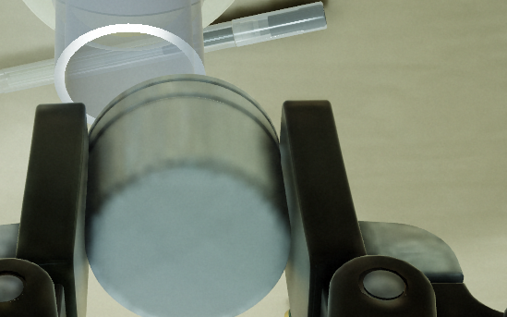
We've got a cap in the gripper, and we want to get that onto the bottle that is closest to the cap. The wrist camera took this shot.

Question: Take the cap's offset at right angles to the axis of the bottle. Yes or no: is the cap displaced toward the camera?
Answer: No

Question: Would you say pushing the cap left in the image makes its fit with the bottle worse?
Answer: No

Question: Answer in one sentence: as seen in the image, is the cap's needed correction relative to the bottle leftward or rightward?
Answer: Its needed correction is leftward.

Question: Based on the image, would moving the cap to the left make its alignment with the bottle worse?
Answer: No

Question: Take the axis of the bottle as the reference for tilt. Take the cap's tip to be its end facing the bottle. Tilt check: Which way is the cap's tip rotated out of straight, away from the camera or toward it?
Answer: The tip is rotated 18° away from the camera.
